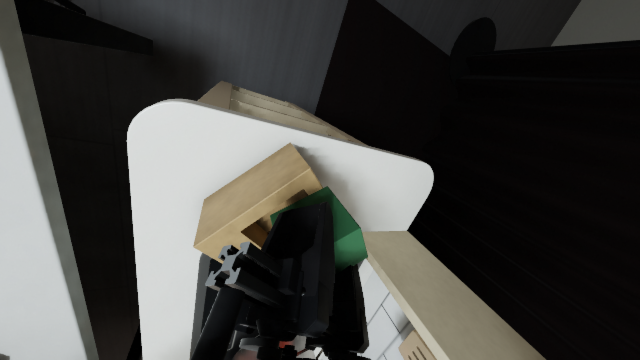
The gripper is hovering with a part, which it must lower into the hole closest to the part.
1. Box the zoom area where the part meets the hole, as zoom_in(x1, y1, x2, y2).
zoom_in(200, 110, 430, 340)
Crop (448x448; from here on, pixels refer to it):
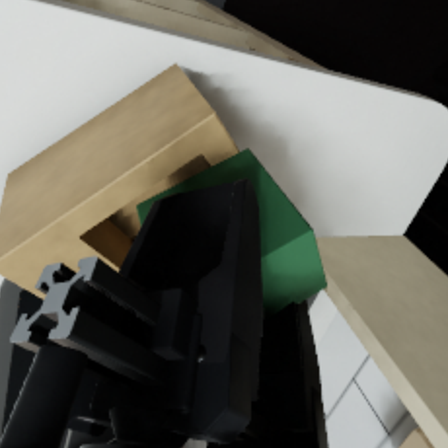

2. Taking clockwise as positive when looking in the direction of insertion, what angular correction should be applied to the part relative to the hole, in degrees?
-9.4°

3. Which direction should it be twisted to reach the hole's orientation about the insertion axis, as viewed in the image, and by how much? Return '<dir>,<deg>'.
counterclockwise,9.4

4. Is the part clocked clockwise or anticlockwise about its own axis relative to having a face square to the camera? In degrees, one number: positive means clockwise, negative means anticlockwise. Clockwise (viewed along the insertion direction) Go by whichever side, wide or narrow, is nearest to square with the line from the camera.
-0.2

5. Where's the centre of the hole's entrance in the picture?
[168, 223]

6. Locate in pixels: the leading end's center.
[206, 202]

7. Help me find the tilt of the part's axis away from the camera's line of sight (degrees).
43.7°

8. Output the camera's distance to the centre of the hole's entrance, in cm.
12.3 cm

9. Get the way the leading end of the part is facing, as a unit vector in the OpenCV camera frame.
[-0.37, -0.48, 0.80]

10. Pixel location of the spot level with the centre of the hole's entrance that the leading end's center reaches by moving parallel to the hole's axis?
[205, 200]
